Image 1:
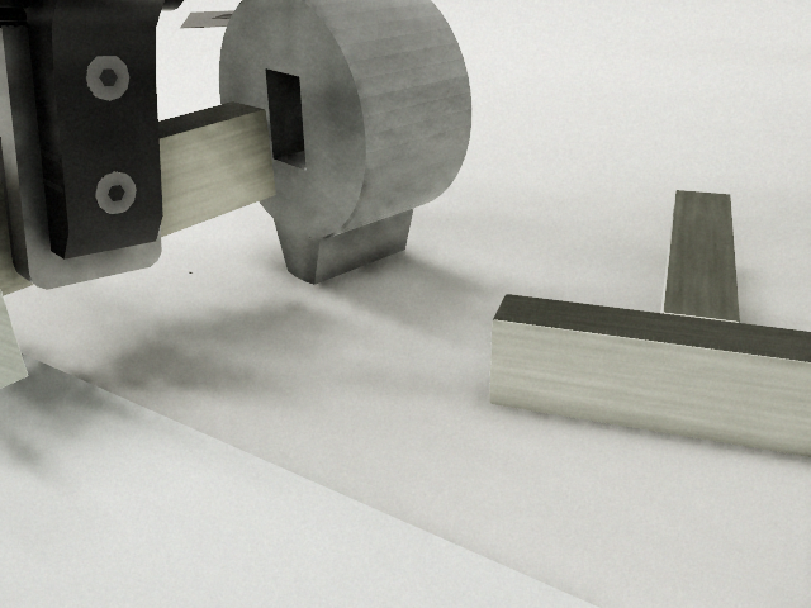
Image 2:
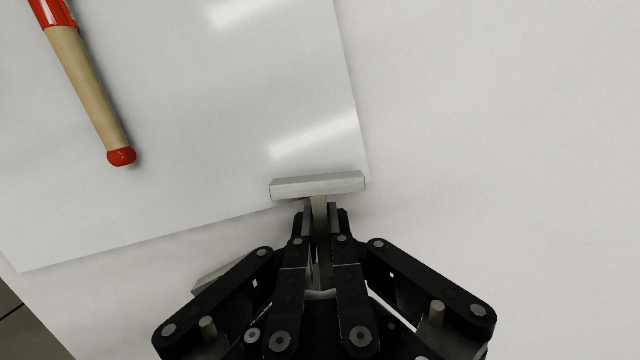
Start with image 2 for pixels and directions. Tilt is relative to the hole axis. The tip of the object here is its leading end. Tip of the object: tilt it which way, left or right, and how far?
4° to the left

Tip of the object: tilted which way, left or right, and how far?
4° to the right

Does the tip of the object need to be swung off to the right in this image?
No.

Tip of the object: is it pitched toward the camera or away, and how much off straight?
Toward, 2°

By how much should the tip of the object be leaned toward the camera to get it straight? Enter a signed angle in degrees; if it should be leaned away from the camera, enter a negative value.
-2°

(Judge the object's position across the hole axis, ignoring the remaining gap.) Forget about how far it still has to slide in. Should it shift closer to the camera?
Yes
